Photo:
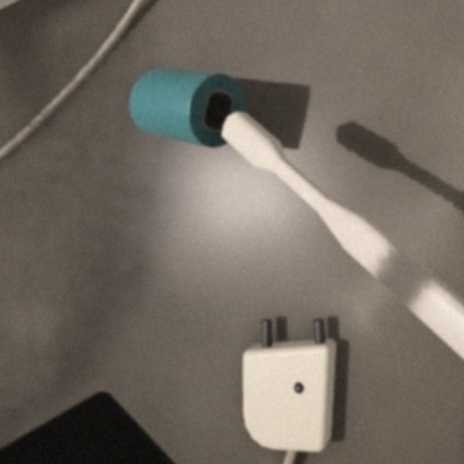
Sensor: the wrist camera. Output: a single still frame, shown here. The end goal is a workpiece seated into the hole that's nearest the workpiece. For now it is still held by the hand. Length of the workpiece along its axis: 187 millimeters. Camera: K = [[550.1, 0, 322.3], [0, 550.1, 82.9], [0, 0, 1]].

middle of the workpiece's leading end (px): [229, 120]
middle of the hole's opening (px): [218, 110]
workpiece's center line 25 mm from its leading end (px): [268, 155]
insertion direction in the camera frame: [-0.79, -0.07, 0.61]
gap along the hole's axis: 15.4 mm
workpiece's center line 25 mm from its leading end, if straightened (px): [277, 128]
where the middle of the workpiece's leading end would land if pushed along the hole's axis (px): [203, 116]
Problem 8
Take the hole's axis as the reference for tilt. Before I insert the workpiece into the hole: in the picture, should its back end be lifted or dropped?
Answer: Lifted
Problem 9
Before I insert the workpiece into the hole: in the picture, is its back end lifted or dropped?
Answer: Dropped
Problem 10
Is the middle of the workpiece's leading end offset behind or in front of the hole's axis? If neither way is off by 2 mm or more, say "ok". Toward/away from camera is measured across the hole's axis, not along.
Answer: in front
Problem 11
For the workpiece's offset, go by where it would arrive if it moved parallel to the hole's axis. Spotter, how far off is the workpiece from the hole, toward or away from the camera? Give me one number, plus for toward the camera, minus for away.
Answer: +7.6 mm
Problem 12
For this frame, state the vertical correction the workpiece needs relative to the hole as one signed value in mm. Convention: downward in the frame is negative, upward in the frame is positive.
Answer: +3.1 mm
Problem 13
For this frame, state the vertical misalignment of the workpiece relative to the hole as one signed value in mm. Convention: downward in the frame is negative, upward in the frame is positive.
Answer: -3.1 mm
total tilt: 24°
